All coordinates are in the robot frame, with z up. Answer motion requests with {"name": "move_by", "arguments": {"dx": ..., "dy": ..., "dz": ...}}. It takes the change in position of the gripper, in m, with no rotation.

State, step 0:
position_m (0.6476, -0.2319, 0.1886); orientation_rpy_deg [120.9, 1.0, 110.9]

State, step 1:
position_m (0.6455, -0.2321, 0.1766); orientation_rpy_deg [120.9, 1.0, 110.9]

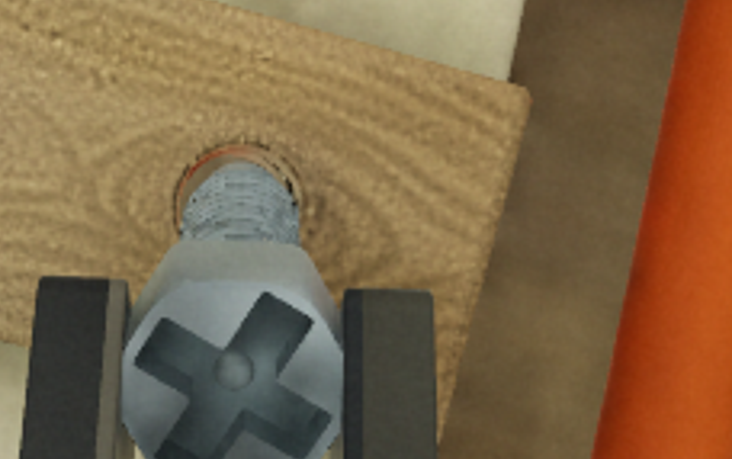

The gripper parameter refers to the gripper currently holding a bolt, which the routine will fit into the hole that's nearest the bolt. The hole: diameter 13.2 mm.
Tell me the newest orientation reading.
[120.9, 1.0, 110.9]
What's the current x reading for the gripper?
0.6455 m
